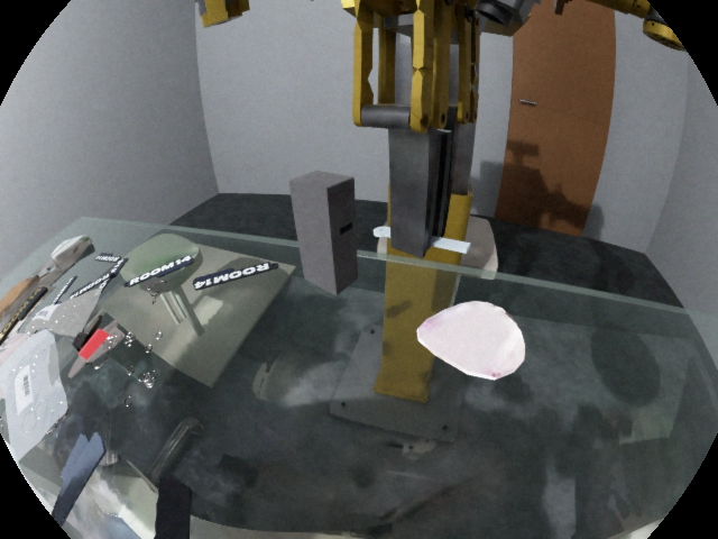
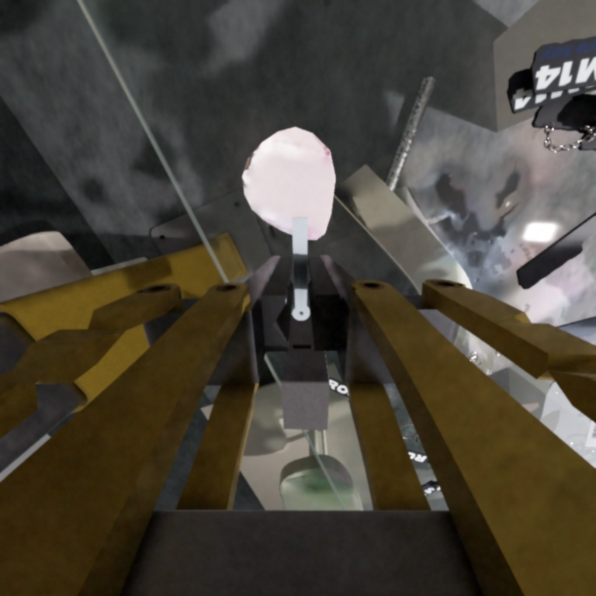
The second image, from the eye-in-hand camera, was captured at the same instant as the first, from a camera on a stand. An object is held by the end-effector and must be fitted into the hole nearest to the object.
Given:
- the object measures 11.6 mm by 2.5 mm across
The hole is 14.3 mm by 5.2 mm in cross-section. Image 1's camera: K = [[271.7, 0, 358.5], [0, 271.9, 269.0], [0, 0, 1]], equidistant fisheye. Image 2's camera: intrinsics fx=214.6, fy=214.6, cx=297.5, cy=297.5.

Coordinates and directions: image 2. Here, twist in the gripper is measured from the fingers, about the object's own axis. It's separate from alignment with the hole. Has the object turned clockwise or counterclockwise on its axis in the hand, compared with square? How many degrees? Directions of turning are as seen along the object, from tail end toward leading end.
0 degrees
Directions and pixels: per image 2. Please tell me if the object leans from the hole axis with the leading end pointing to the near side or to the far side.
far side
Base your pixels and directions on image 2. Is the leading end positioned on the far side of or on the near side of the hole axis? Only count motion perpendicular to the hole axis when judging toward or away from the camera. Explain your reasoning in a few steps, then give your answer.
Image 2: leading end at [301, 319], hole at [301, 346]
Image 1: leading end at [375, 230], hole at [346, 228]
Let g be the gap along the axis, d the offset away from image 2's camera, and s the offset to the right in image 2
s ≈ -0.3 mm
In image 2 it looks 18.2 mm out along the axis: 0.83 g + 0.56 d = 18.2
In image 1 it looks -5.3 mm across the axis (down is positive): 0.81 d + 0.59 s = -5.3
Solving: g = 26.2 mm, d = -6.3 mm
So: near side
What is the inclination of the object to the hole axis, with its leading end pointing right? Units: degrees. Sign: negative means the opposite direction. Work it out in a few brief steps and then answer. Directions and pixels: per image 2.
Leading end at [301, 319]
50 mm back along its center line: [300, 247]
If it were straight, that would be at [300, 244]
The difference has a component of 0.2 px left
At about 1.71 px/mm, that's 0.2 / 1.71 = 0.1 mm
Its tail end leans asin(0.1 / 50) = 0° that way
So: 0
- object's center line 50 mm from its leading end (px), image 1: [442, 243]
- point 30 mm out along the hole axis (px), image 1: [379, 239]
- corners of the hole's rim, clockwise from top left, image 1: [339, 229], [352, 221], [352, 227], [340, 235]
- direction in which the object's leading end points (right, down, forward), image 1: [-0.77, -0.22, 0.59]
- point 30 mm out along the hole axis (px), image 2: [301, 310]
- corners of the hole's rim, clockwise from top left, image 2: [292, 344], [311, 344], [311, 348], [292, 348]
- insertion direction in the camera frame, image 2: [0.01, 0.93, 0.36]
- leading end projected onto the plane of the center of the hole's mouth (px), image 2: [301, 351]
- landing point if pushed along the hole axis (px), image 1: [346, 220]
